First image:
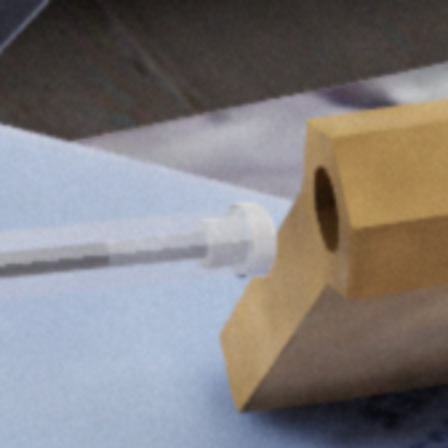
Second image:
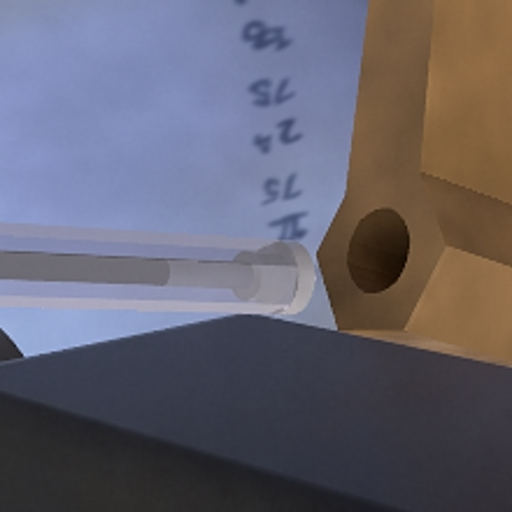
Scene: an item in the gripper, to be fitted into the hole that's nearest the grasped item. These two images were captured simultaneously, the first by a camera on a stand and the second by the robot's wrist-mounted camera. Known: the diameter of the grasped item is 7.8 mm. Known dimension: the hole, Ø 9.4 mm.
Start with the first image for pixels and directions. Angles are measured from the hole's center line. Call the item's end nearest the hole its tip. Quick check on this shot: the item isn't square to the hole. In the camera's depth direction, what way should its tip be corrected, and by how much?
Toward the camera, 10°

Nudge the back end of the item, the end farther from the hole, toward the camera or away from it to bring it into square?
Away from it

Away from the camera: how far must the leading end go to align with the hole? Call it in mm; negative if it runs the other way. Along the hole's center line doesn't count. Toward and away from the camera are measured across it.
5.5

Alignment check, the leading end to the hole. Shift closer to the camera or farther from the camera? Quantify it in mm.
5.5 mm farther

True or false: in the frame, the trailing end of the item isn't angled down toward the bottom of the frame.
True
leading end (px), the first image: [264, 238]
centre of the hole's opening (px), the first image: [326, 209]
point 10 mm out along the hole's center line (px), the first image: [235, 223]
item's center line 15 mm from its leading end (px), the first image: [131, 252]
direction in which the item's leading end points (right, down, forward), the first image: [0.92, -0.08, 0.38]
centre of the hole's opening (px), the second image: [378, 250]
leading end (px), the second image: [295, 277]
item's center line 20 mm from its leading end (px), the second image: [145, 271]
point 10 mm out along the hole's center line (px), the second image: [311, 229]
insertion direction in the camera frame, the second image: [0.78, 0.33, 0.54]
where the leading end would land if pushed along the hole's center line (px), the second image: [350, 293]
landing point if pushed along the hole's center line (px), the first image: [341, 227]
